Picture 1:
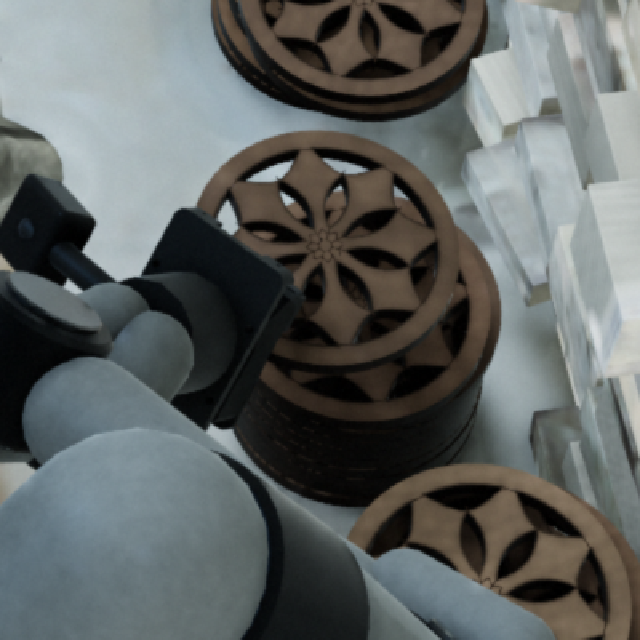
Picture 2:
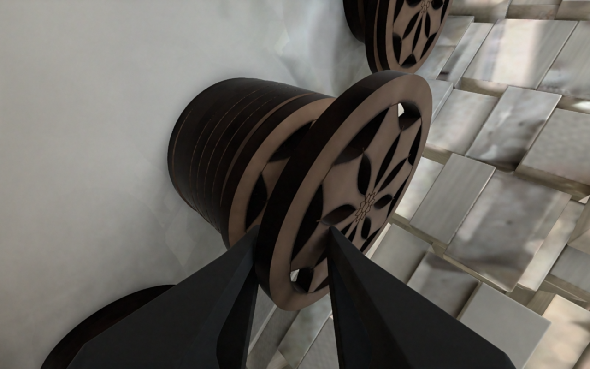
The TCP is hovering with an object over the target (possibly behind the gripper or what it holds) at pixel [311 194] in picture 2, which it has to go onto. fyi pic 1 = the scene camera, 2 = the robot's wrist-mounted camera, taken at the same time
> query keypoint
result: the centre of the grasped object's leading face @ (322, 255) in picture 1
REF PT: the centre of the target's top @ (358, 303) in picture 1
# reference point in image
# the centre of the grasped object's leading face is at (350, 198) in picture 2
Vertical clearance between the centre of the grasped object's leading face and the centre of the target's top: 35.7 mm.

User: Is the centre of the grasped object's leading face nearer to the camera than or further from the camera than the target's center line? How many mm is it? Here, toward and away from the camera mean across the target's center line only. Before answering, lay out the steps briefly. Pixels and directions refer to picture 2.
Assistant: Picture 2: leading end at (350, 198), target at (311, 194)
Picture 1: leading end at (322, 255), target at (358, 303)
Let g be the gap along the axis, d the offset away from picture 2's camera, and s the offset downward in picture 2
s ≈ -10.8 mm
In picture 2 it looks 20.3 mm out along the axis: 0.86 g + 0.51 d + 0.02 s = 20.3
In picture 1 it looks -22.3 mm across the axis (right is positive): 0.93 d + 0.37 s = -22.3
Solving: g = 35.5 mm, d = -19.7 mm
=> 19.7 mm nearer

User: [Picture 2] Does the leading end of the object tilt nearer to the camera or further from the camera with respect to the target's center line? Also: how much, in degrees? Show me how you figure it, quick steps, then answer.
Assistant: If it were straight, the object would be seen about 67° from end-on
It's seen about 69° from end-on
Its rear end leans 69 - 67 = 2° further from the camera, so its leading end points nearer to the camera
=> 2° nearer
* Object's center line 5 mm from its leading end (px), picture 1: (324, 250)
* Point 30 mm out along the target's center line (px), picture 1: (364, 274)
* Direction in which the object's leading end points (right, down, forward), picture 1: [-0.09, 0.50, 0.86]
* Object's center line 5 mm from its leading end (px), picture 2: (358, 202)
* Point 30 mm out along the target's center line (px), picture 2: (344, 215)
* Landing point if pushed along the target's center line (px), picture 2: (306, 173)
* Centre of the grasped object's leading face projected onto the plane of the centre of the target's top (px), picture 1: (316, 290)
